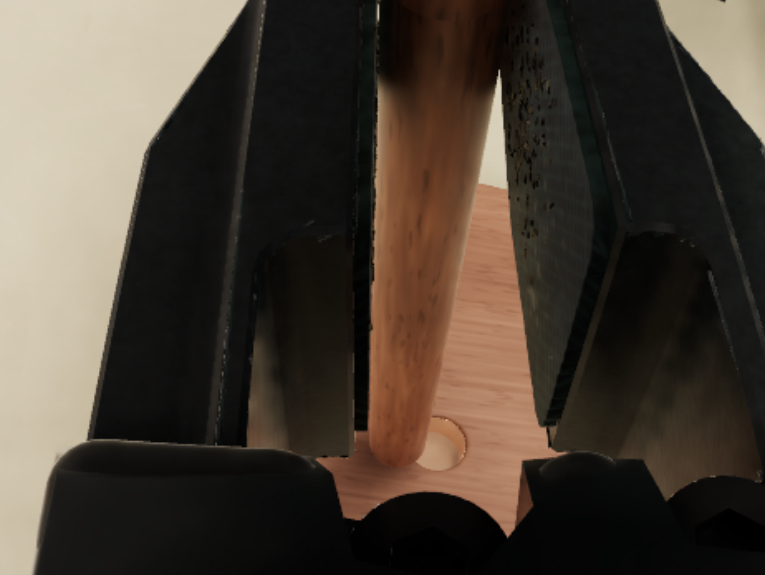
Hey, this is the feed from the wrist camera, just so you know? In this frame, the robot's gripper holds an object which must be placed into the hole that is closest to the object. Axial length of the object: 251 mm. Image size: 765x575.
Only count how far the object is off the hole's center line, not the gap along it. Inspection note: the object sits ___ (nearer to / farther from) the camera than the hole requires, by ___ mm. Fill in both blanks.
Nearer to, 4.2 mm
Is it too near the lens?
Yes
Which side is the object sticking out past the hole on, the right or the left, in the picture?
left
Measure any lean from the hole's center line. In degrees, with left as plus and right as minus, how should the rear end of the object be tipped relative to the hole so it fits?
-2.7°
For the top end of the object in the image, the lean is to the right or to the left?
left
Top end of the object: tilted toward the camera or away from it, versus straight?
Toward
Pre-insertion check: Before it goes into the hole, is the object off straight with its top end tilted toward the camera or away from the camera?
Its top end is tilted 6.2° toward the camera.
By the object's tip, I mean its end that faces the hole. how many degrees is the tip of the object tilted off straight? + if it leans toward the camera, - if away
-6.2°
